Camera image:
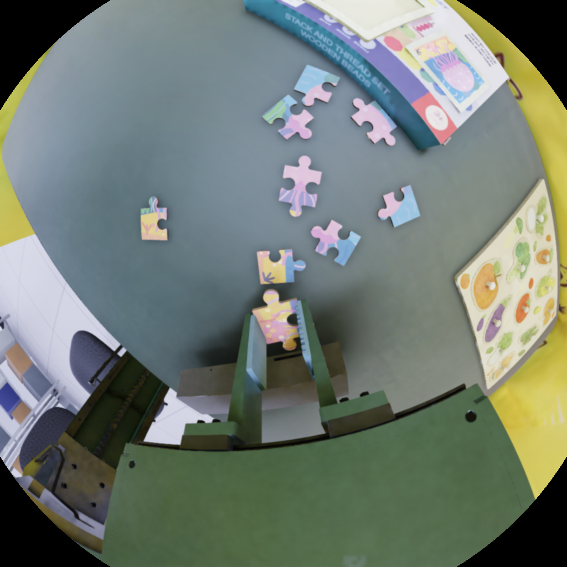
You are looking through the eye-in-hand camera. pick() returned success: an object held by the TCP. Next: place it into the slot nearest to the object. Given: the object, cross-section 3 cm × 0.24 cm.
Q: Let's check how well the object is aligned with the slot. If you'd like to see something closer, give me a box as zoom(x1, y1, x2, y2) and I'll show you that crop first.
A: zoom(240, 270, 370, 400)
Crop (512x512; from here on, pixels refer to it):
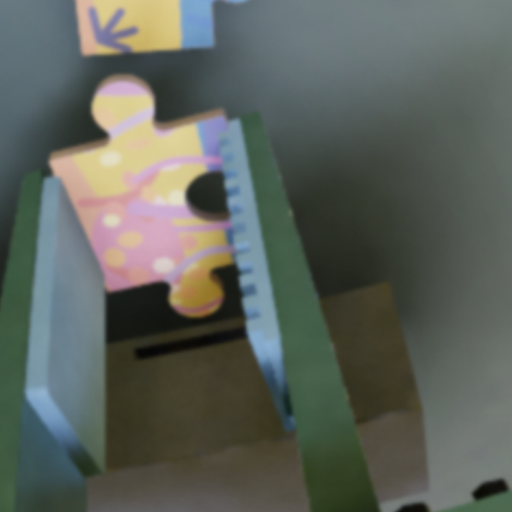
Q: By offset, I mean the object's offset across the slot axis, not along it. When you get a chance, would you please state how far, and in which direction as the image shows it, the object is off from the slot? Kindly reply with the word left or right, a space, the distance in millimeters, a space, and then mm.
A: right 2.6 mm
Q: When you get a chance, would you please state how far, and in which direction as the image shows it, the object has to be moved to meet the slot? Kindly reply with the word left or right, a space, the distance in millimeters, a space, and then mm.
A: left 2.6 mm
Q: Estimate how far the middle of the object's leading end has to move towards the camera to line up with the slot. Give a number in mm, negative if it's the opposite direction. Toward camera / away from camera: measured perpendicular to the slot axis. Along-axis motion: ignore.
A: -9.8
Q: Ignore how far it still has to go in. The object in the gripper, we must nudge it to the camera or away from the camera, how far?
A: Away from the camera, 9.8 mm.
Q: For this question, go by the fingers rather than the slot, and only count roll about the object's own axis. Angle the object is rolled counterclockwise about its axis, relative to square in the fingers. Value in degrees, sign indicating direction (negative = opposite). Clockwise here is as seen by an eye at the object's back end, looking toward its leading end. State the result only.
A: -1.1
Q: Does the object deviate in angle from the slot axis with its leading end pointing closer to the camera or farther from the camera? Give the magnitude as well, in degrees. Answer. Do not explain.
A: 12.9° closer
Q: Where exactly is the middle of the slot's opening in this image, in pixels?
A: (202, 341)
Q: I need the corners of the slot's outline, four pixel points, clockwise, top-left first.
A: (133, 349), (271, 320), (273, 332), (133, 360)
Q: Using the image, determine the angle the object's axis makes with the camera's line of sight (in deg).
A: 48.6
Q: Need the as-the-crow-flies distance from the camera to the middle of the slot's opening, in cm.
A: 19.5 cm
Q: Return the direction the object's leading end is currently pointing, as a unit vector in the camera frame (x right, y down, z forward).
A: [0.29, 0.86, 0.43]
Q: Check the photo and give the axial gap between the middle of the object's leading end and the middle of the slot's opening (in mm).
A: 23.4
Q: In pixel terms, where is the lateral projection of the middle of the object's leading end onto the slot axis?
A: (173, 280)
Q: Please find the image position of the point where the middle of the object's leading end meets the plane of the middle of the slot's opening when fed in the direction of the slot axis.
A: (230, 371)
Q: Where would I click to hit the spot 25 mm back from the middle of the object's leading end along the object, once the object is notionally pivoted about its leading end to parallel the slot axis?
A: (167, 231)
